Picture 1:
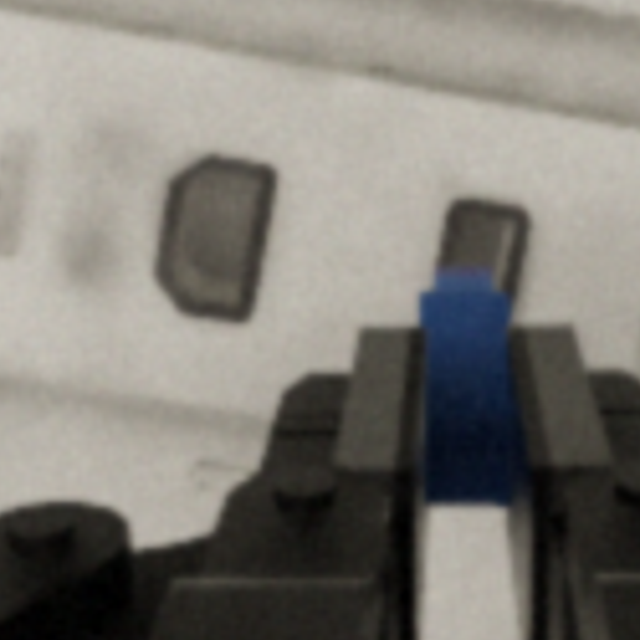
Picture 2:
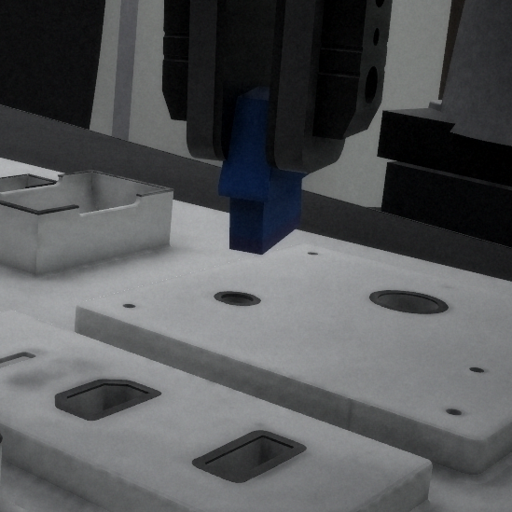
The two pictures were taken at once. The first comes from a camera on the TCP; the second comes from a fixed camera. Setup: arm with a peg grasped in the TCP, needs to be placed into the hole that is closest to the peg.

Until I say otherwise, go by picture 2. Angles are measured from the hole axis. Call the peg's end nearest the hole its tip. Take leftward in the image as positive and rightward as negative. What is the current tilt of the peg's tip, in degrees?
-4°
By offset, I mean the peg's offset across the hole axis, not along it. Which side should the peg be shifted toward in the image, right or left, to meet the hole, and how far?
Right, 1 mm
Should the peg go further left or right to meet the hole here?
right
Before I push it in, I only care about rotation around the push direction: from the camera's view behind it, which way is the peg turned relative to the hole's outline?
Counterclockwise
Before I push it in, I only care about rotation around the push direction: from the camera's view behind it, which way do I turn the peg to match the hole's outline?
Clockwise
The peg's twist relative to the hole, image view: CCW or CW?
CCW
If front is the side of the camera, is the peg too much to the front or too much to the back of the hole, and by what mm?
Too much to the back, 6 mm.
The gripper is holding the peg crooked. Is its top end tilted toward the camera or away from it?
toward
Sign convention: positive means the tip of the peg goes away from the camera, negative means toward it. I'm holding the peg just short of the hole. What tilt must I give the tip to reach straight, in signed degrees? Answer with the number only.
-6
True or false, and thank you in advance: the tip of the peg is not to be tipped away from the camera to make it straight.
True
